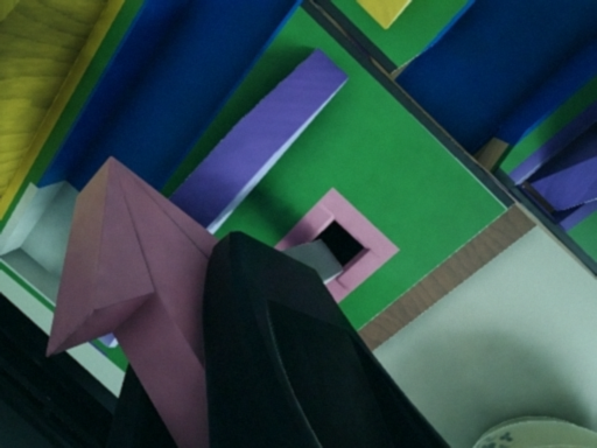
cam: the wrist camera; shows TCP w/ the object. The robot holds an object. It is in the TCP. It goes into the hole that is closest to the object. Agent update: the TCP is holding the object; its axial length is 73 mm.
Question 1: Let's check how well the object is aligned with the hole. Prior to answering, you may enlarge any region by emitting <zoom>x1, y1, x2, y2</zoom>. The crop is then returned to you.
<zoom>240, 160, 380, 300</zoom>
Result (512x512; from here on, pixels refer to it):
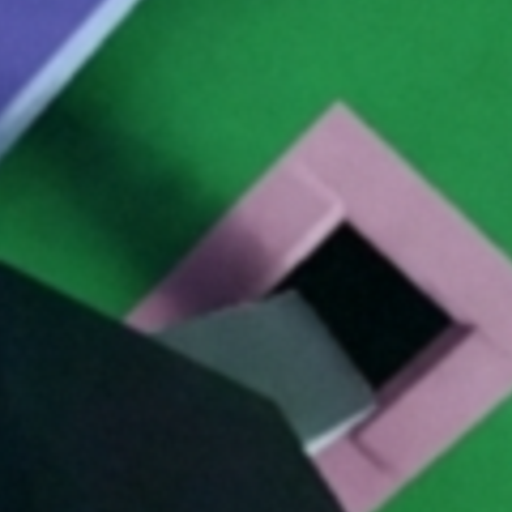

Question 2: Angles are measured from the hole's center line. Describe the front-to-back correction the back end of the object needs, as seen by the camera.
Leaning away from the camera

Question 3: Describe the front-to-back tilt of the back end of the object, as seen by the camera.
Leaning toward the camera

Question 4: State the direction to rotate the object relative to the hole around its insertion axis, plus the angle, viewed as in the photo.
counterclockwise, 5°

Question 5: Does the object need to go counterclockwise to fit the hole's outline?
Yes

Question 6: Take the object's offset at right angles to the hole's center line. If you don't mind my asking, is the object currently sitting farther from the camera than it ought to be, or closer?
farther

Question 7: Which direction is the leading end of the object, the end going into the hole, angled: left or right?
right

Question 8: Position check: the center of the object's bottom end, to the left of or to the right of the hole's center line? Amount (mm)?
Left, 1.8 mm

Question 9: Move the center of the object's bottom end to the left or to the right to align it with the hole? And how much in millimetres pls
Right, 1.8 mm
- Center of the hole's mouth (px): [346, 324]
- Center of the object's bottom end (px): [303, 378]
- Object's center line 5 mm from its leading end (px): [279, 389]
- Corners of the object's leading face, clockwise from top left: [228, 365], [311, 298], [381, 392], [294, 458]
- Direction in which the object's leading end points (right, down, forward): [0.39, -0.06, 0.92]
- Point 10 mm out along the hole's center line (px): [329, 381]
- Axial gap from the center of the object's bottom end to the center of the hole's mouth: 1.7 mm
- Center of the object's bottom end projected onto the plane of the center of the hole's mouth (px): [306, 369]
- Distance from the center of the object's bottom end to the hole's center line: 4.8 mm
